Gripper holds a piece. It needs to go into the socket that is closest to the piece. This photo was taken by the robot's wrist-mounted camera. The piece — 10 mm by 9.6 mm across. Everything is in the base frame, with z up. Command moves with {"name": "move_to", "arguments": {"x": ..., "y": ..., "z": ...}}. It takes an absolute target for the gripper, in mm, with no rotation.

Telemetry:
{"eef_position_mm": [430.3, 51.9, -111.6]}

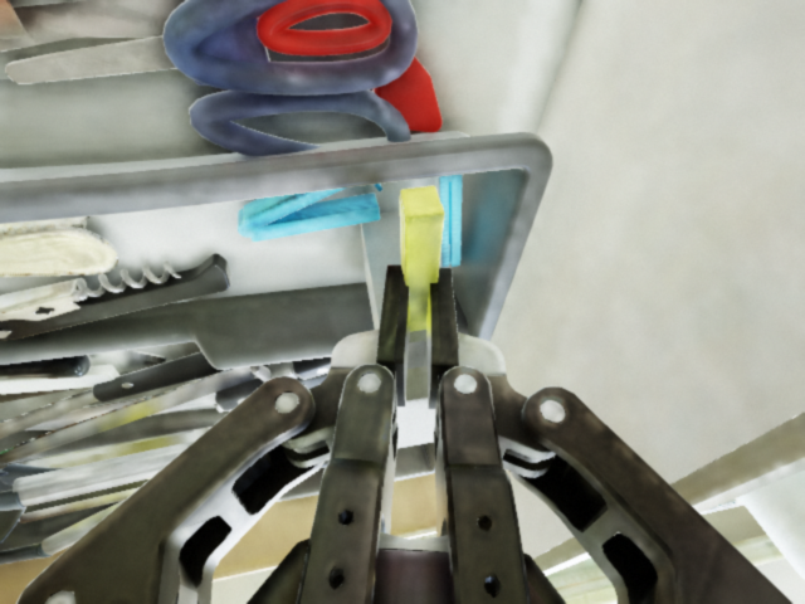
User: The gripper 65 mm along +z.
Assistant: {"name": "move_to", "arguments": {"x": 430.3, "y": 51.9, "z": -46.6}}
